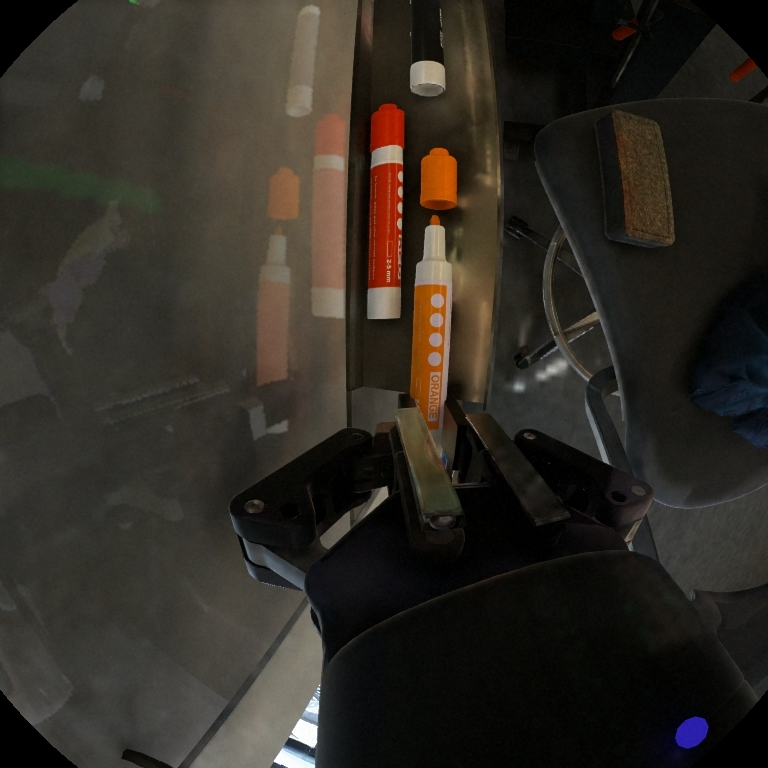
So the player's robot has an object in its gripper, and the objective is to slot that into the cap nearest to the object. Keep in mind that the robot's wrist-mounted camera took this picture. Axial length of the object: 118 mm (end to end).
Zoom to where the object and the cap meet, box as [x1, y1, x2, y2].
[400, 190, 500, 290]
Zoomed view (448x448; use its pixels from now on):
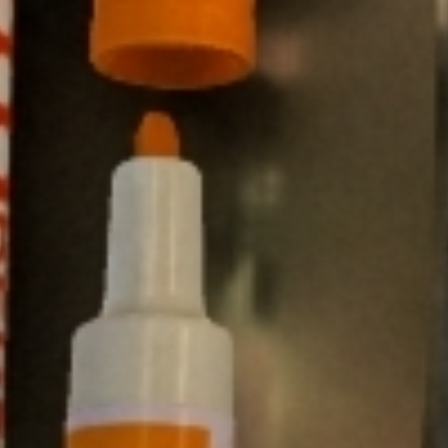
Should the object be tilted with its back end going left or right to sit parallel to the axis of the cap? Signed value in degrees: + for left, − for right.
1
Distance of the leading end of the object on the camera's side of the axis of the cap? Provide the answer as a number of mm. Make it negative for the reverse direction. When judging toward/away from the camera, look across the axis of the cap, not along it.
4.3
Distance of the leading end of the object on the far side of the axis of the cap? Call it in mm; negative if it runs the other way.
-4.3
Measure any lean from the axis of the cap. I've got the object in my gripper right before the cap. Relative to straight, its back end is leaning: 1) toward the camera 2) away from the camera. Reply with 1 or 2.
1
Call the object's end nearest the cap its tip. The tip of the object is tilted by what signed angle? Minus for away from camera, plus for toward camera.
-6°
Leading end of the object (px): [157, 115]
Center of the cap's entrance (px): [172, 65]
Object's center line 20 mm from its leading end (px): [157, 290]
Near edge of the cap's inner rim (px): [173, 46]
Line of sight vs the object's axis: 68°
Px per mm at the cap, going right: 9.1
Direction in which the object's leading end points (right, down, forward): [0.03, -0.99, -0.12]
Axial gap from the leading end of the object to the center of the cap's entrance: 7.3 mm
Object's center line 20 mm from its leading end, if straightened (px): [154, 294]
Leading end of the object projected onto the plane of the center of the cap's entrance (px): [158, 53]
